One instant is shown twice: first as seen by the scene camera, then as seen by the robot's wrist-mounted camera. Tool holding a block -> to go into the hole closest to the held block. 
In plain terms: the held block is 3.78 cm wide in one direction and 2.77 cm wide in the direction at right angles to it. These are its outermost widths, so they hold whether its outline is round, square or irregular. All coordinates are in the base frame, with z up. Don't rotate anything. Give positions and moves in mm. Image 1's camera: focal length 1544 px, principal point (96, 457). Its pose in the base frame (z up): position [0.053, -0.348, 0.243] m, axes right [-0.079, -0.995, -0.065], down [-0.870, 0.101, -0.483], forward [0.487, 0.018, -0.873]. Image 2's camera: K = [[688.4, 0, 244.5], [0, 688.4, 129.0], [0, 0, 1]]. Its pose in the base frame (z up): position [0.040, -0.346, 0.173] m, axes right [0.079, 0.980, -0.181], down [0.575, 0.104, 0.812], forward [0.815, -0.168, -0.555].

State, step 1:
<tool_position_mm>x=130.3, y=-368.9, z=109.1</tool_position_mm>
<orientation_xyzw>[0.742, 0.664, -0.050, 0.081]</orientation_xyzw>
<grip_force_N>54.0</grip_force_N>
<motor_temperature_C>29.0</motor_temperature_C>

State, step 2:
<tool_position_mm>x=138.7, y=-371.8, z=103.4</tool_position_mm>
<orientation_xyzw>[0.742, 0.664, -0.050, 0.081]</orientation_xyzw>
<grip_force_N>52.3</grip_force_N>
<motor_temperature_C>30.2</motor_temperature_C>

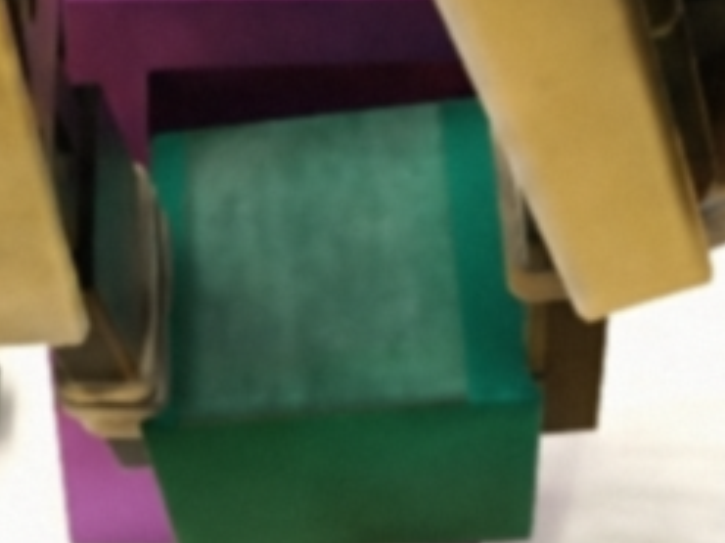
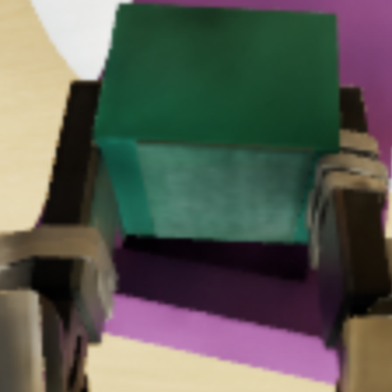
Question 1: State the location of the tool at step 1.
x=130.3, y=-368.9, z=109.1
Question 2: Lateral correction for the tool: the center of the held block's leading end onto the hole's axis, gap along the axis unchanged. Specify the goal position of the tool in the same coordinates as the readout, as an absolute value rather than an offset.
x=138.7, y=-371.6, z=105.1
